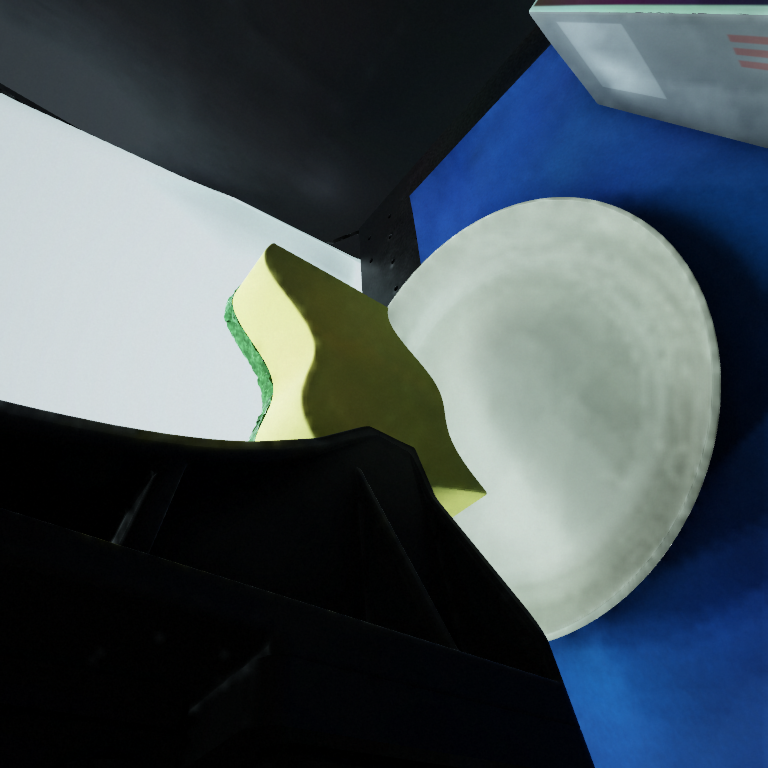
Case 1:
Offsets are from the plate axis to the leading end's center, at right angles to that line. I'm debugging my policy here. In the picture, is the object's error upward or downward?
Downward
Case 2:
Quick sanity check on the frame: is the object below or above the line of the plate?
Below
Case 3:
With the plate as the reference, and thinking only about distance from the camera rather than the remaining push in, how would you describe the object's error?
Closer to the camera than the target
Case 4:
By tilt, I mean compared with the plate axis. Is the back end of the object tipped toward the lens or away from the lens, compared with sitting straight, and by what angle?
Toward the lens, 8°
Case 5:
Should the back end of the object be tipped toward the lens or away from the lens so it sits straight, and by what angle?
Away from the lens, 8°
